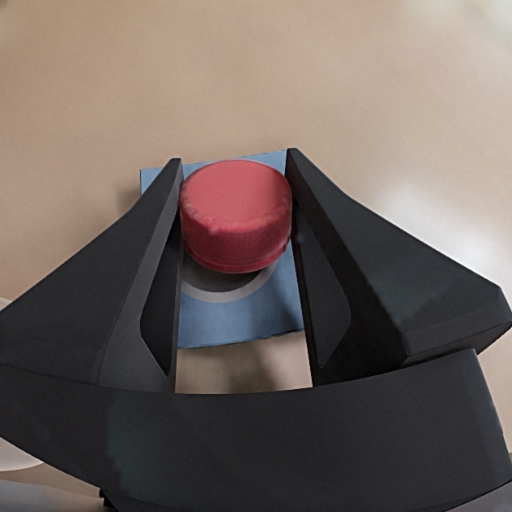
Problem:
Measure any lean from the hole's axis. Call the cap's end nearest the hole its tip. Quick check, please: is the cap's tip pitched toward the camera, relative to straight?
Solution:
Yes
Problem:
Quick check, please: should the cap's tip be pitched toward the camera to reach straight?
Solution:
No
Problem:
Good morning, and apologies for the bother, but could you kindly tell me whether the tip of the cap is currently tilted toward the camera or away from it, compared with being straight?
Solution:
Toward
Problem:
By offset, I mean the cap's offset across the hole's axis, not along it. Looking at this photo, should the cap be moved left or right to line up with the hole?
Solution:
It should be moved left.
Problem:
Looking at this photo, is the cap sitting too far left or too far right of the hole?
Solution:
It's sitting too far right.
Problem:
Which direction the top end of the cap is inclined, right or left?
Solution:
It is inclined to the right.
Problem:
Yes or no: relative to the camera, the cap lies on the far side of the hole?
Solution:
No
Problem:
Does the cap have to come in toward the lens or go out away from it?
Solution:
out
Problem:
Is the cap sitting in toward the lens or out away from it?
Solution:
in
